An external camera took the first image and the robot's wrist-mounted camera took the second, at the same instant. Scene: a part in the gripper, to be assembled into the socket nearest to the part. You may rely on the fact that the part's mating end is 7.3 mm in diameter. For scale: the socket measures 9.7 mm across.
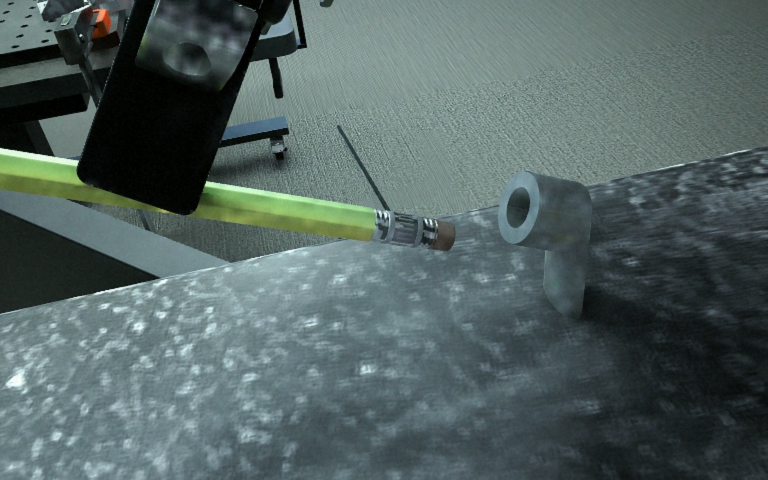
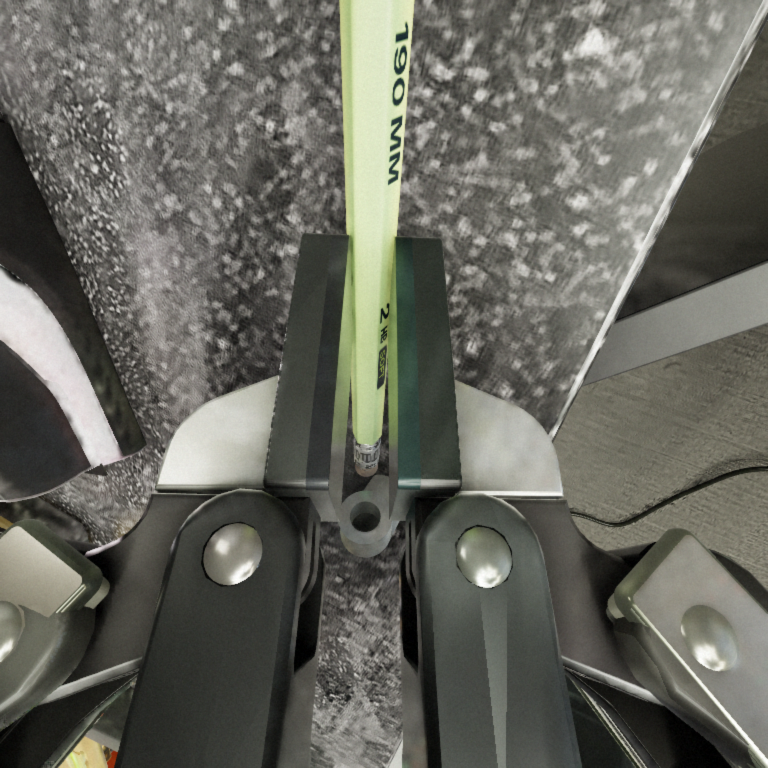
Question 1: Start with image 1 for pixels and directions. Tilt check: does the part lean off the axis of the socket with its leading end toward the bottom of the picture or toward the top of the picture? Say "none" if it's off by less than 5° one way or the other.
none
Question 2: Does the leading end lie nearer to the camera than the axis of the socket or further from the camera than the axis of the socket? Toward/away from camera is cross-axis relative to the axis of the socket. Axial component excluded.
Further
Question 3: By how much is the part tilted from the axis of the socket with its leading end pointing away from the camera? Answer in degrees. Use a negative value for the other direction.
-1
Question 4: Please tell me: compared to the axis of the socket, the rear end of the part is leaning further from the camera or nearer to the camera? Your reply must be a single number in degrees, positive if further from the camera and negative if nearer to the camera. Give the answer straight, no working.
1
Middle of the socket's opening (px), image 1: (517, 207)
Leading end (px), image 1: (449, 236)
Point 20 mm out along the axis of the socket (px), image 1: (442, 192)
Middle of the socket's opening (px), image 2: (365, 516)
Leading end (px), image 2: (366, 467)
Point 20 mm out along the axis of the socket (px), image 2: (364, 491)
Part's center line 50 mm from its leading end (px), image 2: (369, 354)
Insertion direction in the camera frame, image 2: [-0.02, 0.60, 0.80]
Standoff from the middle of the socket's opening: 15.5 mm
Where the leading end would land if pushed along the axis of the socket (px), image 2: (367, 487)
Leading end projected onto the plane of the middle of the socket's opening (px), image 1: (507, 246)
